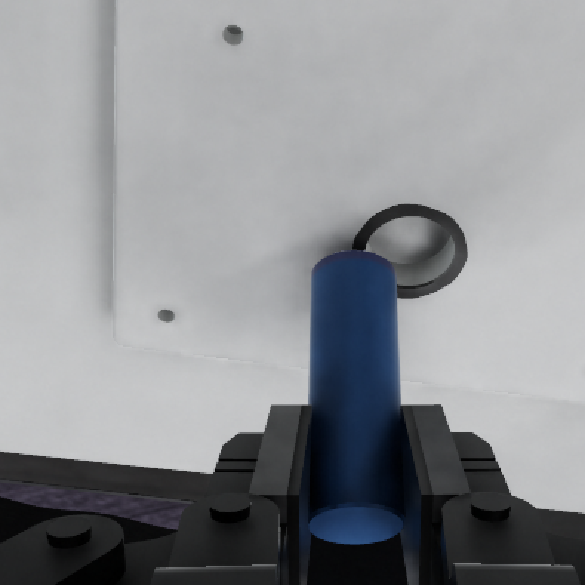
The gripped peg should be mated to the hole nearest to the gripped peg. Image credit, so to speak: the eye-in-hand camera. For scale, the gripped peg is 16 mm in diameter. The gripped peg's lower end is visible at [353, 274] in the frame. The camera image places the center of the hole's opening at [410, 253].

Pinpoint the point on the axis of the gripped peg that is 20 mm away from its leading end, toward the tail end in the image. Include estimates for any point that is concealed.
[354, 365]

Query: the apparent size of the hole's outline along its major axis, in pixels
90

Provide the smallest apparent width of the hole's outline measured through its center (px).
72

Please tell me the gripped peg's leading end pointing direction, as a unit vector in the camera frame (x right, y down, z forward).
[-0.02, -0.83, 0.56]

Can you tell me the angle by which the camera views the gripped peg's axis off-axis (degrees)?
53

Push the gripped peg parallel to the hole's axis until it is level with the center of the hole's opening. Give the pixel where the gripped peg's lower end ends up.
[353, 261]

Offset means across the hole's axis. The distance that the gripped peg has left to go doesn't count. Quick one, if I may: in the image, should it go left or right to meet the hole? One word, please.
right

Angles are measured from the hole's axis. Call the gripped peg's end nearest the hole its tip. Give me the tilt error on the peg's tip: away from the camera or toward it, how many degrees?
Toward the camera, 15°

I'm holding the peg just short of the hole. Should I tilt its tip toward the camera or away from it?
Away from the camera.

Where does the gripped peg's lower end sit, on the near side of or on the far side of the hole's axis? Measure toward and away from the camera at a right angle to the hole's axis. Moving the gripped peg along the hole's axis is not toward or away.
far side

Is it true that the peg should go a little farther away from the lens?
No

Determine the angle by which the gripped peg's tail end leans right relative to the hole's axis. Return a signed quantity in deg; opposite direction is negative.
0
